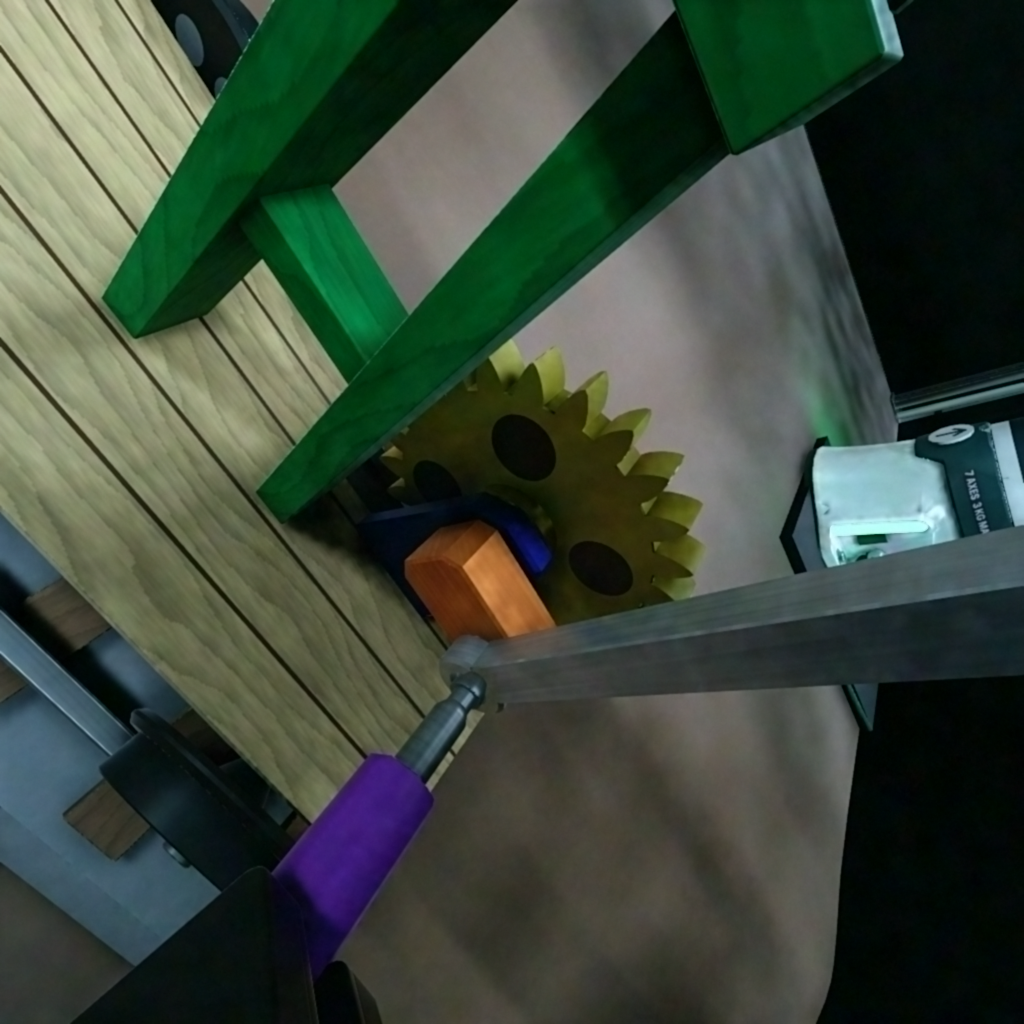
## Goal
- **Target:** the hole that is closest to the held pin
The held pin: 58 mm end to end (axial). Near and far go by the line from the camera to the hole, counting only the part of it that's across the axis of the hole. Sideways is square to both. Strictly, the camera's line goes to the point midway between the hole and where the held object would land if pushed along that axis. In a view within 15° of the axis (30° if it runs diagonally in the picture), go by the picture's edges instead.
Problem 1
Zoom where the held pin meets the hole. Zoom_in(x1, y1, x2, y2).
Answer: zoom_in(320, 610, 610, 900)
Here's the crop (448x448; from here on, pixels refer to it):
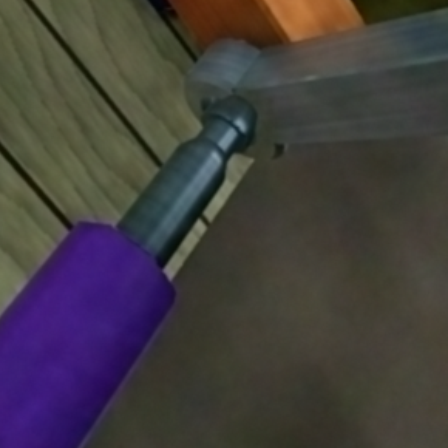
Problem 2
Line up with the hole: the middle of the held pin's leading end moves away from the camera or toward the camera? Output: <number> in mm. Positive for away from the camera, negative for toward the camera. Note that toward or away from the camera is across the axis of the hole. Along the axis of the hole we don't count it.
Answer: 9.9
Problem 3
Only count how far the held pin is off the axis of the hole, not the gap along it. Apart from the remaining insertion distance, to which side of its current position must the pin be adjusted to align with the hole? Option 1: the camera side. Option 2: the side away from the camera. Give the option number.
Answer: 2
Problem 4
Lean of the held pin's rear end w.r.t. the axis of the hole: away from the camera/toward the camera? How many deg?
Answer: 7° toward
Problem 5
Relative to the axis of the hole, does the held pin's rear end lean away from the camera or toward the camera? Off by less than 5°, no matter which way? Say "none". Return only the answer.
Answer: Toward
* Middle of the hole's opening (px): (228, 120)
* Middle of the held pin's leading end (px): (242, 108)
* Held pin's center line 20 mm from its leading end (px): (125, 266)
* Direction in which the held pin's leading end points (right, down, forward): [0.49, -0.49, 0.73]
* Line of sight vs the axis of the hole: 68°
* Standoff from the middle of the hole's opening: 1.9 mm
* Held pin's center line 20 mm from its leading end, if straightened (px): (119, 272)
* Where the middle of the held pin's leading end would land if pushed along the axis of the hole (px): (252, 94)
